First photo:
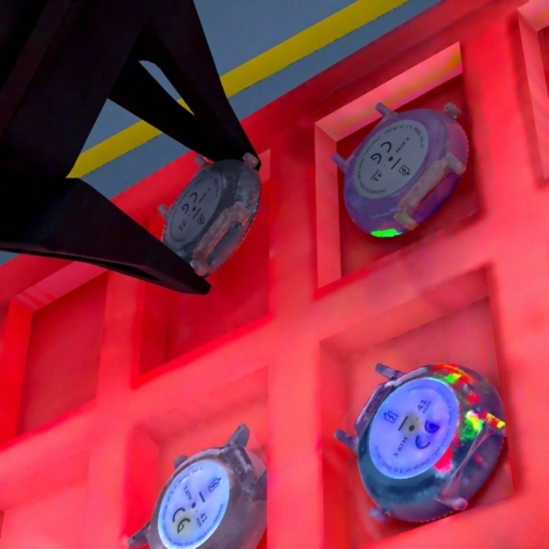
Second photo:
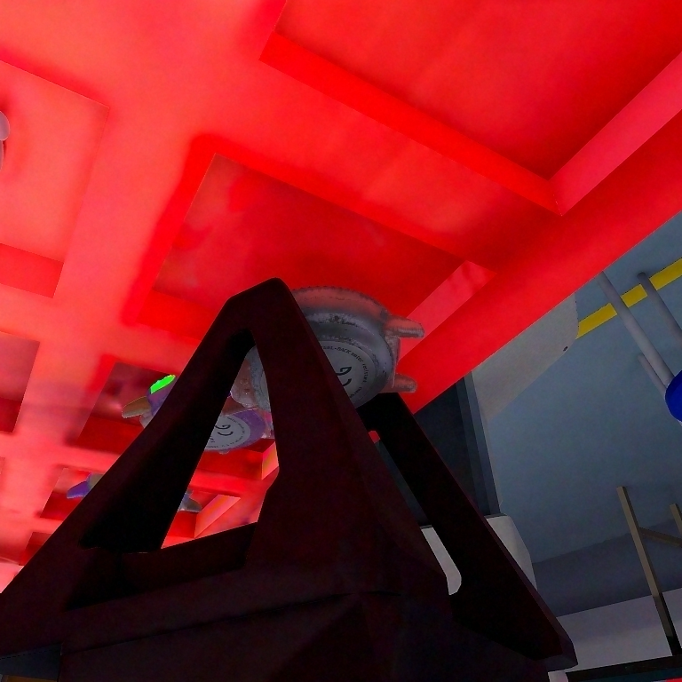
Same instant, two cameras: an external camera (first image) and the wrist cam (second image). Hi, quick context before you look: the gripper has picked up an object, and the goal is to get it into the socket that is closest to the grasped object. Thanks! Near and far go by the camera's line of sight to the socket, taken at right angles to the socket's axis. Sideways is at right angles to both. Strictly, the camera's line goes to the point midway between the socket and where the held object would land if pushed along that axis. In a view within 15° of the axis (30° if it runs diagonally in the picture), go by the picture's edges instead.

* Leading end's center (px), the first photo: (220, 225)
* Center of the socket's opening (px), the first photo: (205, 261)
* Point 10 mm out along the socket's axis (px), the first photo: (184, 246)
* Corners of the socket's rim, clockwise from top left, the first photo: (150, 217), (271, 147), (270, 313), (136, 379)
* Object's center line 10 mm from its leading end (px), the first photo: (196, 210)
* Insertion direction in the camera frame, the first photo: [0.64, 0.48, 0.60]
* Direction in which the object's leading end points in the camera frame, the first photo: [0.74, 0.46, 0.49]
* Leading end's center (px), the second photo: (313, 345)
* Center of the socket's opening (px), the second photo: (310, 297)
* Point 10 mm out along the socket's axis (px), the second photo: (310, 331)
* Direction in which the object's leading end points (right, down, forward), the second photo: [-0.15, -0.74, 0.66]
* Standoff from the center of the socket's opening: 4.9 mm
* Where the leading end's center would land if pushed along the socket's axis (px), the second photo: (313, 329)
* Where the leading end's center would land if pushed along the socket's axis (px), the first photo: (230, 233)
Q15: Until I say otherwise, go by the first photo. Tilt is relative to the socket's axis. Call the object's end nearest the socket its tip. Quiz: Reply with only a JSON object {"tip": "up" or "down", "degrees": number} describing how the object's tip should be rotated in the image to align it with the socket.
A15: {"tip": "down", "degrees": 4}
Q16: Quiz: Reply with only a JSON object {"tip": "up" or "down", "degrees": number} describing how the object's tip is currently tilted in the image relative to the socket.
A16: {"tip": "up", "degrees": 4}
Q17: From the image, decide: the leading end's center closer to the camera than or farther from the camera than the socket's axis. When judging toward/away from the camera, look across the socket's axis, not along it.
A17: Closer
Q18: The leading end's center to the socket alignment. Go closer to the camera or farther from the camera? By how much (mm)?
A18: 2.0 mm farther
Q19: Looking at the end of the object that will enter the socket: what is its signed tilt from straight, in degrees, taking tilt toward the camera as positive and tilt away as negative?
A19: 7°
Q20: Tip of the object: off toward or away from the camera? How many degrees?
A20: Toward, 7°
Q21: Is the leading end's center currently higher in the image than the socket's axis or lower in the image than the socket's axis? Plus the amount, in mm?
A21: 12.3 mm higher
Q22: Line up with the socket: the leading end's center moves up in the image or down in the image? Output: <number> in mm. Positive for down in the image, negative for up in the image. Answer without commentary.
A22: 12.3
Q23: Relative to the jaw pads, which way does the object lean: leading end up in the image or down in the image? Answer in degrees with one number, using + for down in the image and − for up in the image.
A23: -1
